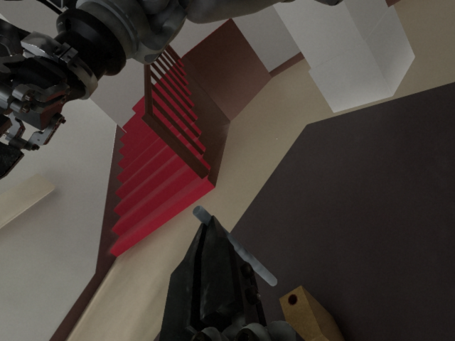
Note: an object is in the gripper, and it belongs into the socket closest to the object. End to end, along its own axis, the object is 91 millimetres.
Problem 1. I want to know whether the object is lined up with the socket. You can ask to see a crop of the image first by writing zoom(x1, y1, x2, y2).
zoom(230, 230, 330, 330)
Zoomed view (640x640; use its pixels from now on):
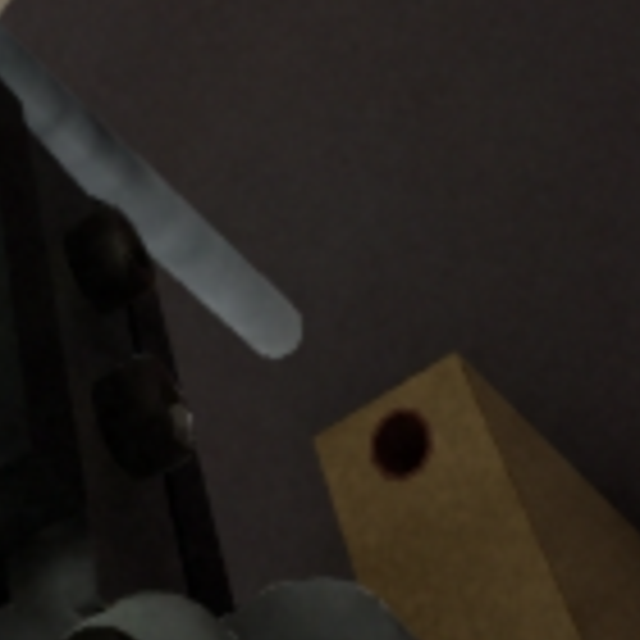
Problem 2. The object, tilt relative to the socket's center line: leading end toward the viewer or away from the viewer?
Away
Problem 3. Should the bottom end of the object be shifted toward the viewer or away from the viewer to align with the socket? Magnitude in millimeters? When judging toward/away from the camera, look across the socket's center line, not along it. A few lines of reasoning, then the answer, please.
Leading end at [279, 331], socket at [401, 443]
Gap along the axis ≈ 20.0 mm
Pushed straight in, it lands at [375, 421]
Its miss has a component of 33.9 px away from the viewer
Scale that way ≈ 7.65 px/mm
Offset = 33.9 / 7.65 = 4.4 mm
Final answer: Toward, 4.4 mm
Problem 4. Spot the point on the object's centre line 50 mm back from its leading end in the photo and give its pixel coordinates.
[47, 115]
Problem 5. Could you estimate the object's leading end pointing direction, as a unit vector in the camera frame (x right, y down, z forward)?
[0.55, 0.67, 0.50]
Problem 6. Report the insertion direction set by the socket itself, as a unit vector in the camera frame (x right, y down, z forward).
[0.64, 0.70, 0.33]
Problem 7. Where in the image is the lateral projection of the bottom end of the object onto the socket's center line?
[303, 352]
